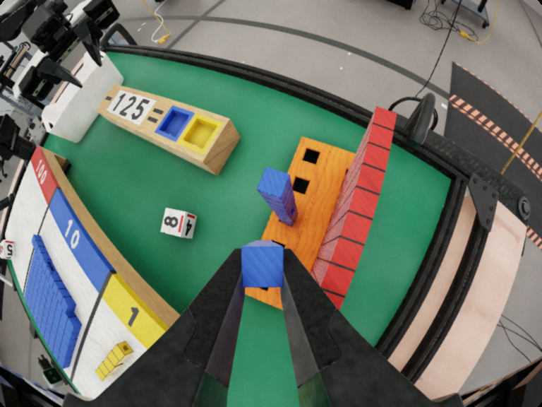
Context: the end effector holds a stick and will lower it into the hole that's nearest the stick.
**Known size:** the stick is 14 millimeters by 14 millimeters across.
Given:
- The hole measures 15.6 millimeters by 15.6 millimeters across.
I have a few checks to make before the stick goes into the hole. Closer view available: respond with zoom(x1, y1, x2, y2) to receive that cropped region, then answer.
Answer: zoom(220, 200, 320, 300)
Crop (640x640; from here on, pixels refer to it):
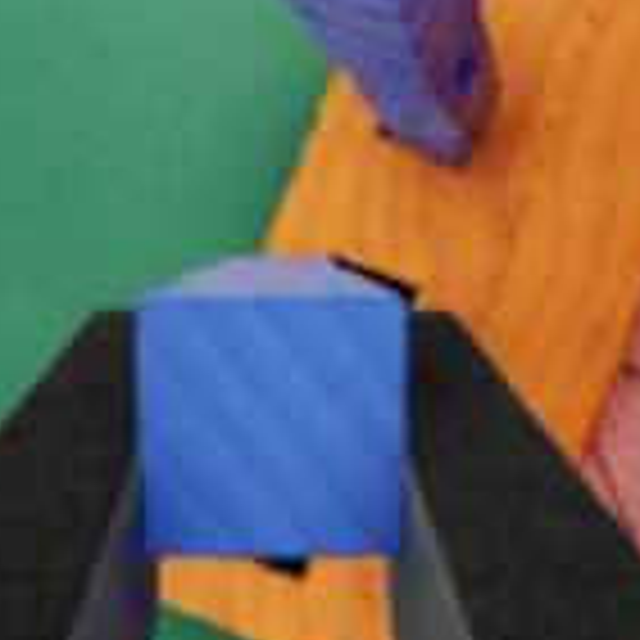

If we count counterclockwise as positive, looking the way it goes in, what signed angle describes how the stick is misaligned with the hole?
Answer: 22°

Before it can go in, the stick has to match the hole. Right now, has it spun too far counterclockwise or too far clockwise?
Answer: counterclockwise

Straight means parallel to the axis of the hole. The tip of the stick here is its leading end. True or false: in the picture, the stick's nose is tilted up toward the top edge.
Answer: True

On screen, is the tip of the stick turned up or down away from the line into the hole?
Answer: up

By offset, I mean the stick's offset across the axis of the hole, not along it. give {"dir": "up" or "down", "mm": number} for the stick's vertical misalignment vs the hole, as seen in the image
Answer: {"dir": "up", "mm": 1.3}

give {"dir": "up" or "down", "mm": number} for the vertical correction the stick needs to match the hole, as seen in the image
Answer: {"dir": "down", "mm": 1.3}

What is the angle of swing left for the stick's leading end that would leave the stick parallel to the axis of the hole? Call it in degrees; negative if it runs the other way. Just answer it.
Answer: -10

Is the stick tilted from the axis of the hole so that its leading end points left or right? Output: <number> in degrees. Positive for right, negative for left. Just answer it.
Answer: -10
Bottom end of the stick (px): (276, 304)
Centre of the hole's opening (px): (357, 315)
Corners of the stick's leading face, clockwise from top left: (227, 256), (324, 256), (324, 351), (228, 351)
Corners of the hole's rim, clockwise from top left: (328, 249), (423, 286), (385, 381), (290, 344)
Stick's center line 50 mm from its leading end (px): (275, 324)
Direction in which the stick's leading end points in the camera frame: [-0.03, 0.14, 0.99]
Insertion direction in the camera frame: [0.15, 0.21, 0.97]

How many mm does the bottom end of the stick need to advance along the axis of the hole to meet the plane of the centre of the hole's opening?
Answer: Can't tell exactly from nearly end-on: probably 5 to 30 mm. A look from the side would help.
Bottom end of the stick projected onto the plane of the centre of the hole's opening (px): (301, 307)
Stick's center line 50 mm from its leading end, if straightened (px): (195, 291)
